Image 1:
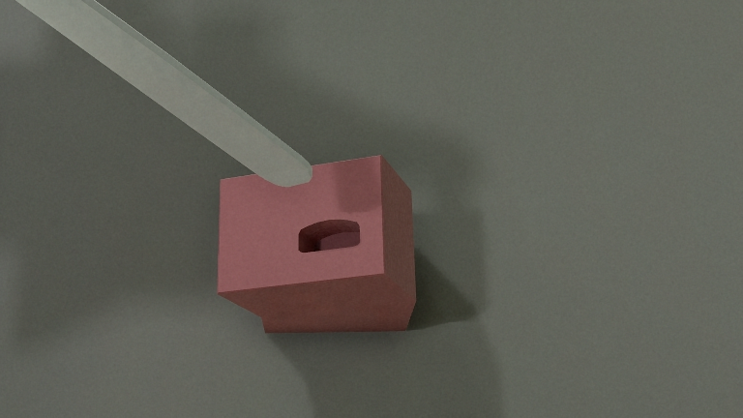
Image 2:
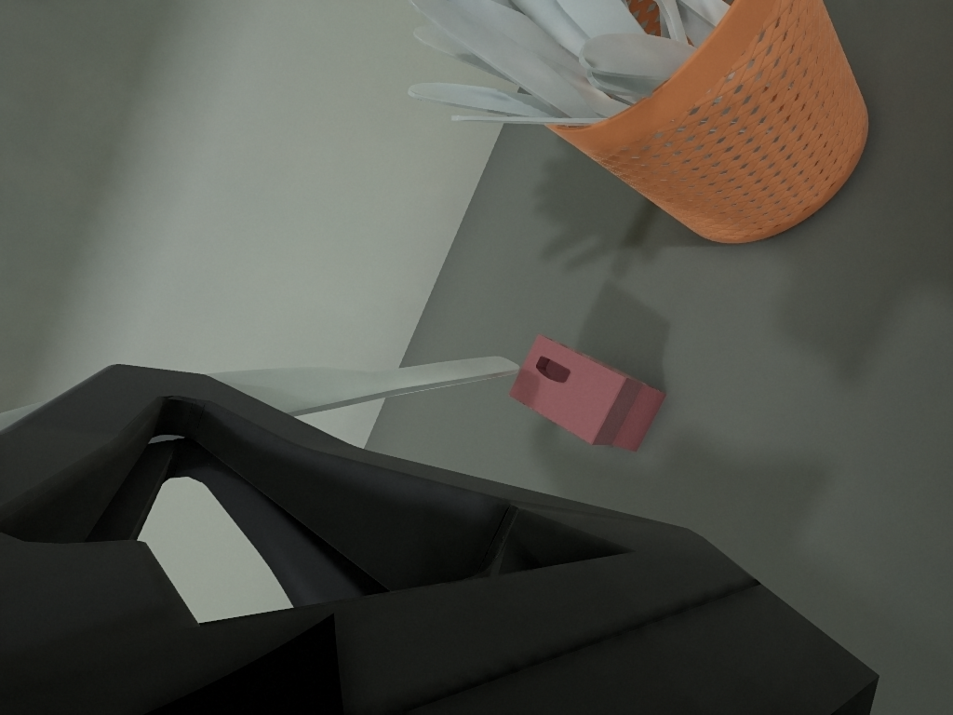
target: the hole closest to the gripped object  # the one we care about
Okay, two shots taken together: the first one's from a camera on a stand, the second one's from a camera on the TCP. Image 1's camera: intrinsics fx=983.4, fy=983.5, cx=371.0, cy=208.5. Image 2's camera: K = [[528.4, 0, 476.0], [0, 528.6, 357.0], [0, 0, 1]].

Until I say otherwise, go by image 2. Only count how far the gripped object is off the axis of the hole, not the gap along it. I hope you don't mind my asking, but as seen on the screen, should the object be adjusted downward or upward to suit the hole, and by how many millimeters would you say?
Upward, 2 mm

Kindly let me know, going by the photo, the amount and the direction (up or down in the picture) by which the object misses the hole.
Down, 2 mm

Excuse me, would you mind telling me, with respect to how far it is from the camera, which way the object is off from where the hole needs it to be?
Too far from the camera

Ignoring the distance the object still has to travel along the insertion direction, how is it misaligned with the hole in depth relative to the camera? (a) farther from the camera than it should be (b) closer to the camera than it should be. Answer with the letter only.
a

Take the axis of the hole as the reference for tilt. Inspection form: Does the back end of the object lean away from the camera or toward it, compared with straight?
The back end leans 10.0° toward the camera.

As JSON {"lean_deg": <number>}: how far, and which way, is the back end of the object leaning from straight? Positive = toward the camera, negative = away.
{"lean_deg": 10.0}
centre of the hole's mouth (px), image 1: [328, 234]
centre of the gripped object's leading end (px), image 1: [298, 179]
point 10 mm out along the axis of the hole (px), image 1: [314, 222]
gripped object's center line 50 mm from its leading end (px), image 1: [145, 67]
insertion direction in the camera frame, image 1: [0.31, 0.31, 0.90]
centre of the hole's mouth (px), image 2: [552, 370]
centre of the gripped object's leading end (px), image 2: [510, 363]
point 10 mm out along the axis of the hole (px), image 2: [542, 367]
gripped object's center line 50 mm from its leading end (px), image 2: [453, 372]
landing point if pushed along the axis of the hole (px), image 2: [541, 372]
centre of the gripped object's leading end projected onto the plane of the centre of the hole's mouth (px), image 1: [344, 221]
